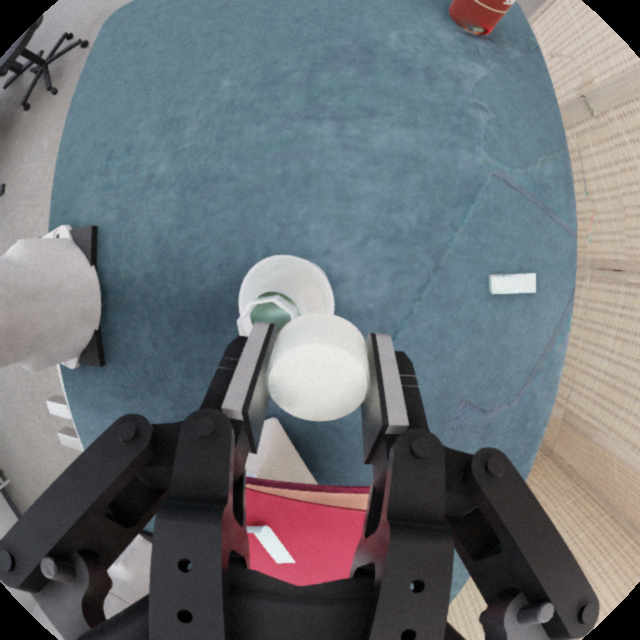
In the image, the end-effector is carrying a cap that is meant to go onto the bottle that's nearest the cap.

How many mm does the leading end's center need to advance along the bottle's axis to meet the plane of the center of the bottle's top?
21.4 mm

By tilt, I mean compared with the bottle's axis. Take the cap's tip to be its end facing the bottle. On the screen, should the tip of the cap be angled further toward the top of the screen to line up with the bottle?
No

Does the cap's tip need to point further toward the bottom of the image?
Yes

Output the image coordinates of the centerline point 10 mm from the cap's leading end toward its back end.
[318, 373]

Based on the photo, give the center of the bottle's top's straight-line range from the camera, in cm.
11.8 cm

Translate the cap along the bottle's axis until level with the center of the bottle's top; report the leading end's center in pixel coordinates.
[320, 338]

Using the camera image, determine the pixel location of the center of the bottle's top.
[266, 329]

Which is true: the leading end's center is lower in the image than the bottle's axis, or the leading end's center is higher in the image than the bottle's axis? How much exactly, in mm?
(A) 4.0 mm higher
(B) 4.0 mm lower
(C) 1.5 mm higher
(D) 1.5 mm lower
B

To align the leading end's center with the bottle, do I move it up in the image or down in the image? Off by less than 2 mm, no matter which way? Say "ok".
up

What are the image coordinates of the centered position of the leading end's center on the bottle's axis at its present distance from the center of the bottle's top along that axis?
[254, 342]

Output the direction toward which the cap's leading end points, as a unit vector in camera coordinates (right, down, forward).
[0.04, -0.48, 0.88]

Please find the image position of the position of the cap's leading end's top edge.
[319, 312]

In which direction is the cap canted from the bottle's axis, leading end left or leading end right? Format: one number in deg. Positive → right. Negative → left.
1.6

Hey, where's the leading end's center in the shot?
[319, 354]
